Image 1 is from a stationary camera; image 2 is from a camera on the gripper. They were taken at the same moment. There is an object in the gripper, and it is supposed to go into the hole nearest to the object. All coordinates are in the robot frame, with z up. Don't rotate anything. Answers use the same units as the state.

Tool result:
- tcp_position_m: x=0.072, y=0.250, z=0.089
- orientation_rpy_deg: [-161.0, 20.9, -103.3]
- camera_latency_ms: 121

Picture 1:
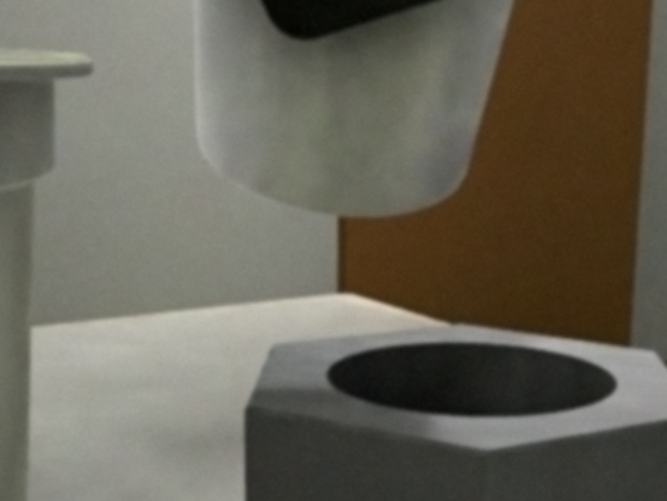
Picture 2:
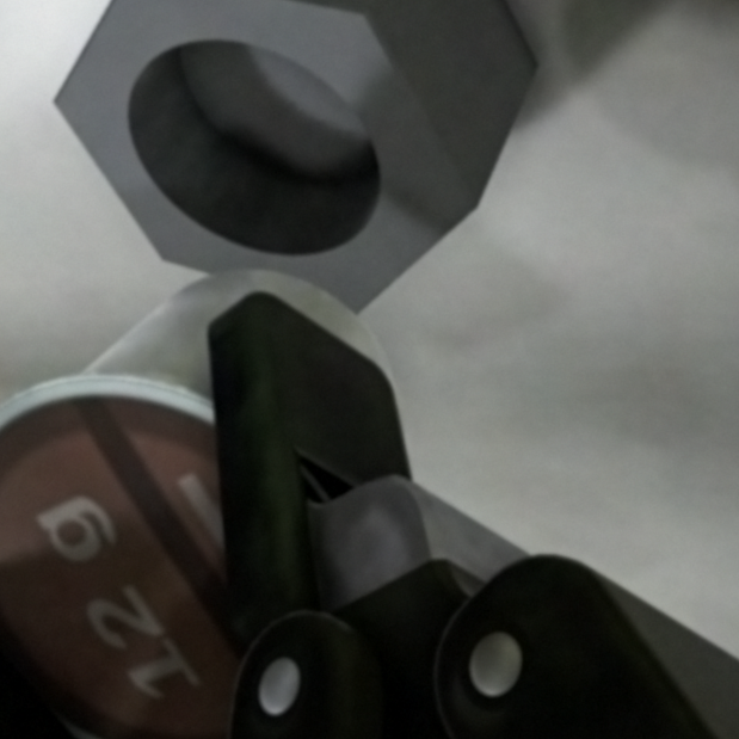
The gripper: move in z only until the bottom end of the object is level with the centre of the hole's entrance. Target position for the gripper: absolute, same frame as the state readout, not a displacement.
x=0.072, y=0.250, z=0.060
